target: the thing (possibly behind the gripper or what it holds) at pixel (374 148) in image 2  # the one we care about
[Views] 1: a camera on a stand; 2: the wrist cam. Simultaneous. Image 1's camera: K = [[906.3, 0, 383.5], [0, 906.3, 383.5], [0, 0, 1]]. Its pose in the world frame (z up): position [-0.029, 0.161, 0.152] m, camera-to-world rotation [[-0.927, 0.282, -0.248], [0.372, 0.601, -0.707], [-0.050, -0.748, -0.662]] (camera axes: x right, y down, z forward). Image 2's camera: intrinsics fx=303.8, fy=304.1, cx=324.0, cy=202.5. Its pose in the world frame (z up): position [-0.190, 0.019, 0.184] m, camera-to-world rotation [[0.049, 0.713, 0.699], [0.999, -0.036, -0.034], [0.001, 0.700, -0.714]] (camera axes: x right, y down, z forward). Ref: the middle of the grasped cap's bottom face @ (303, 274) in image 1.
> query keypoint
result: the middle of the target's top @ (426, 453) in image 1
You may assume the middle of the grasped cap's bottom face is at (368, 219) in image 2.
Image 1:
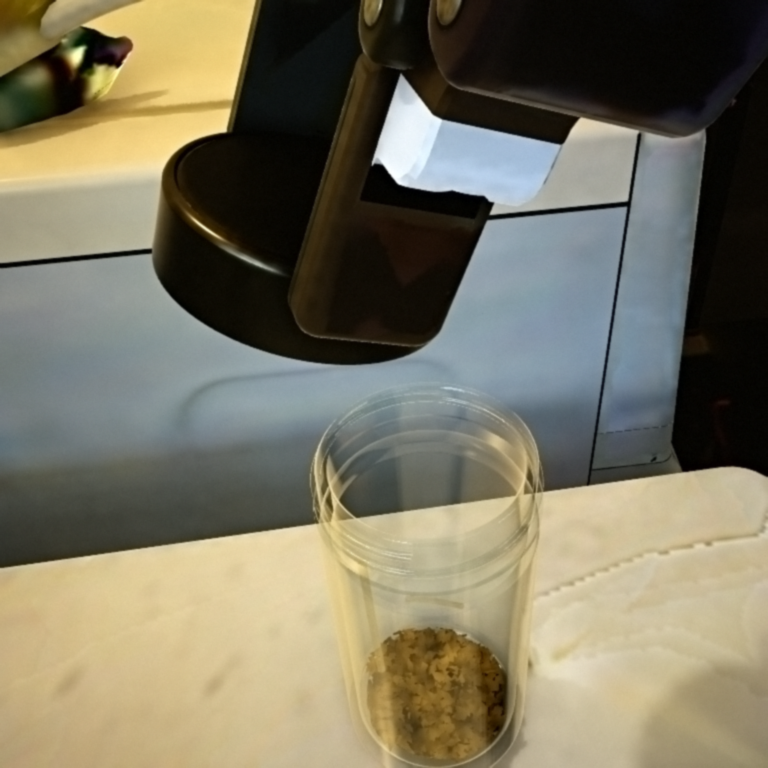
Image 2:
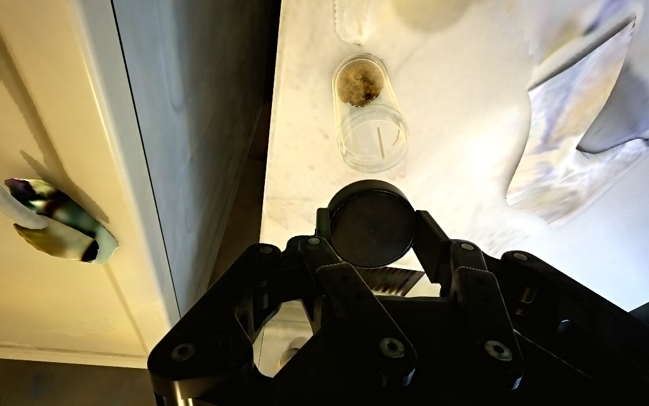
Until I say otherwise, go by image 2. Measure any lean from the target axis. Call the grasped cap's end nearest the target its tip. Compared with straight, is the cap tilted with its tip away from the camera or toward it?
It's tilted with its tip away from the camera.
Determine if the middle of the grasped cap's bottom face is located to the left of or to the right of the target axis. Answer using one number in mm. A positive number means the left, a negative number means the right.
10.8
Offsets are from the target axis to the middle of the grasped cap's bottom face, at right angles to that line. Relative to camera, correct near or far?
Near
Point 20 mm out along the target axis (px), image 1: (424, 378)
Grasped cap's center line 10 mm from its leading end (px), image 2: (370, 228)
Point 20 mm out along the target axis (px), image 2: (378, 168)
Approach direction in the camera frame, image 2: [0.00, -0.70, 0.71]
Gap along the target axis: 43.9 mm
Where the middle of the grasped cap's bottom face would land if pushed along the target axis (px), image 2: (361, 171)
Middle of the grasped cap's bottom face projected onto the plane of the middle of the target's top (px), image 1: (327, 456)
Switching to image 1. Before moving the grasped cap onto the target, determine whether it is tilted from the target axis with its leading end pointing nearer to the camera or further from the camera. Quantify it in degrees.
Nearer, 5 deg
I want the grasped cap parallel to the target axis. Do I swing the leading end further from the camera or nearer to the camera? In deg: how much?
Further, 5 deg
